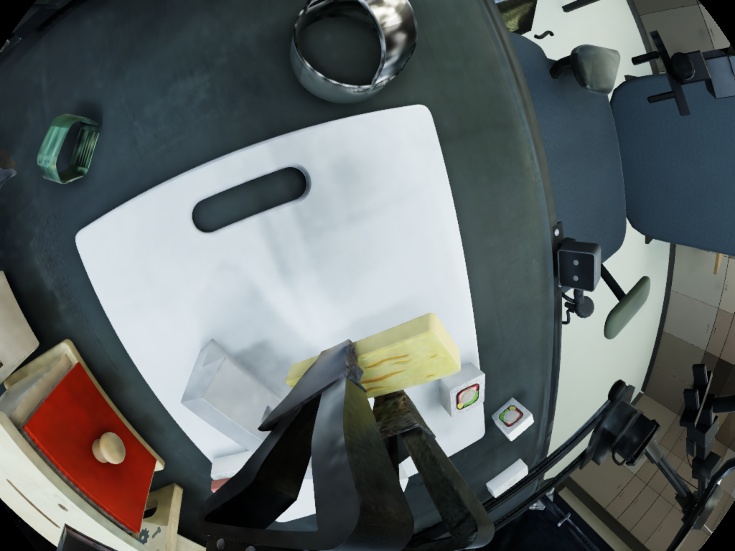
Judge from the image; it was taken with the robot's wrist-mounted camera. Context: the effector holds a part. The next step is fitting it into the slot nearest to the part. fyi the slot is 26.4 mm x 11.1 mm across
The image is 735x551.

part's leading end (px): [304, 387]
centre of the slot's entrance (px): [281, 425]
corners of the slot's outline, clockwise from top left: [267, 405], [300, 428], [295, 444], [260, 421]
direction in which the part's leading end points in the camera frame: [-0.81, 0.41, 0.43]
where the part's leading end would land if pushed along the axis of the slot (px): [270, 395]
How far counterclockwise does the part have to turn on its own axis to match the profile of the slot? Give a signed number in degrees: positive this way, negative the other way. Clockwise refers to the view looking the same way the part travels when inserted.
1.0
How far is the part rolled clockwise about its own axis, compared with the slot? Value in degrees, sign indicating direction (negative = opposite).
1.0
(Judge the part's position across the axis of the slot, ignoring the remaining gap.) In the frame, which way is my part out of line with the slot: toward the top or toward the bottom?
top
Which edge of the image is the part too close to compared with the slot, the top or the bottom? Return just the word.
top
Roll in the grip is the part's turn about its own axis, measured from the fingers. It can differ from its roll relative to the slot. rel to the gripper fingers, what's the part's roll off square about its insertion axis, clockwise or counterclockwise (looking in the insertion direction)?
clockwise
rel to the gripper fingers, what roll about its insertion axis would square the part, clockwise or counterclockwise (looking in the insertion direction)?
counterclockwise
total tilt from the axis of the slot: 0.8°
